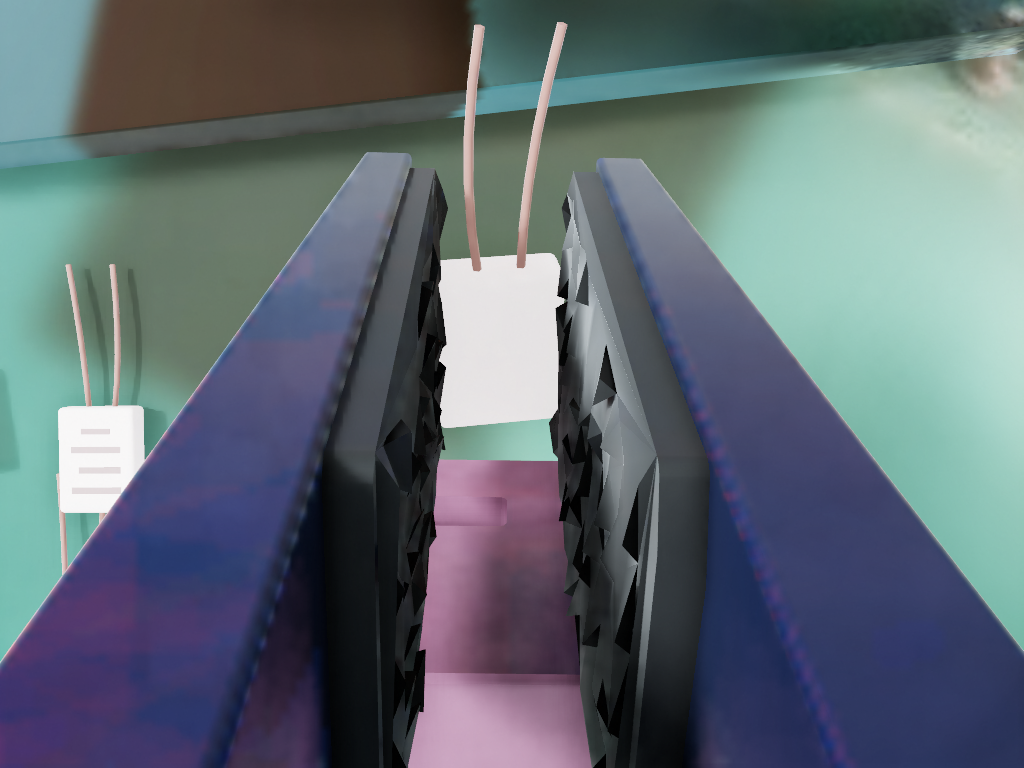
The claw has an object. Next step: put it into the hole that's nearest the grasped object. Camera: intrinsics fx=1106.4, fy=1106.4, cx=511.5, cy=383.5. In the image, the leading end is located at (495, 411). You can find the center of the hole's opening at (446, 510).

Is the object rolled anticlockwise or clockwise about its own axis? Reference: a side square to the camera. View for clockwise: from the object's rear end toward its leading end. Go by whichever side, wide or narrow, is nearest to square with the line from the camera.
anticlockwise

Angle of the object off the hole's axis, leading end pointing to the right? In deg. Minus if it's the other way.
-1

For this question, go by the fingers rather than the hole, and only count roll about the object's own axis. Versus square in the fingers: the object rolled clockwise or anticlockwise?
anticlockwise

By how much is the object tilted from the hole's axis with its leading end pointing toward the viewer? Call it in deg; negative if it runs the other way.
-10

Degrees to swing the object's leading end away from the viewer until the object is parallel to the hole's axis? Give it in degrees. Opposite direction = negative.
-10

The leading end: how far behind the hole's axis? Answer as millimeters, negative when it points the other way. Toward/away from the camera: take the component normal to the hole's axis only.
0

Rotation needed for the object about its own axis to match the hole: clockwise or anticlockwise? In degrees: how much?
12° clockwise

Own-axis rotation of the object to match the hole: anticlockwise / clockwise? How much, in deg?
12° clockwise
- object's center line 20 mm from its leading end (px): (499, 206)
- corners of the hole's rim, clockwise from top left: (388, 495), (507, 496), (506, 526), (381, 525)
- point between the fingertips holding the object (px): (500, 315)
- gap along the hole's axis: 10 mm
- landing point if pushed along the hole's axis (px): (495, 512)
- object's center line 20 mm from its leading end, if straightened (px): (496, 191)
